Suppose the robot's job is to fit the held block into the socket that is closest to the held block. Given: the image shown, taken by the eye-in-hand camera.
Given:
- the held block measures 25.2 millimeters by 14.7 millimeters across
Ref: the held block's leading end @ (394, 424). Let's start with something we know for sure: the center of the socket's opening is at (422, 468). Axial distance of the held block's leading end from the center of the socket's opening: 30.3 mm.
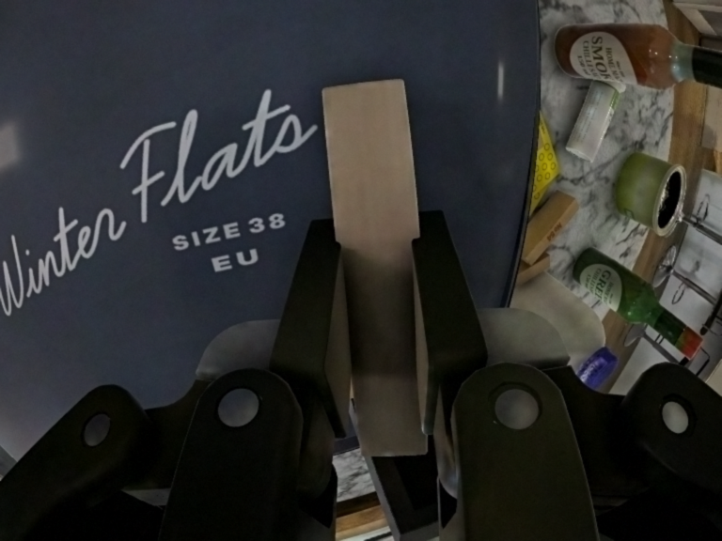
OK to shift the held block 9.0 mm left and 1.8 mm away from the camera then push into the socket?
Not yet. That move goes the wrong way. Tilt the held block's back end 5 degrees right and 21 degrees towards the camera, pivoting on its leading end. Roll it 20 degrees counterclockwise, as seen from its back end. Move the held block 9.0 mm right and 1.8 mm away from the camera. Then guide it straight in.

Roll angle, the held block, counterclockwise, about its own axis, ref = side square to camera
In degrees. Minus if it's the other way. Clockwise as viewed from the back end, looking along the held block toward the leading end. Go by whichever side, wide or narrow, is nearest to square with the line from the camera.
-3

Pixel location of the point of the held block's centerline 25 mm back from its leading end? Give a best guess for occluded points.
(388, 333)

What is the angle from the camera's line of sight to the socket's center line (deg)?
25

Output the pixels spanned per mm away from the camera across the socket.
2.7

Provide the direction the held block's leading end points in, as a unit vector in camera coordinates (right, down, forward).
[0.09, 0.98, 0.17]

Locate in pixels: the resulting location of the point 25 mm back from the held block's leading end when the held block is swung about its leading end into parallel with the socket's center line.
(395, 357)

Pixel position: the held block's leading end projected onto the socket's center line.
(431, 420)

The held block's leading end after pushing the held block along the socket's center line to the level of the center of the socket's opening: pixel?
(394, 471)

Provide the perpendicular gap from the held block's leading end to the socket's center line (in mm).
9.2
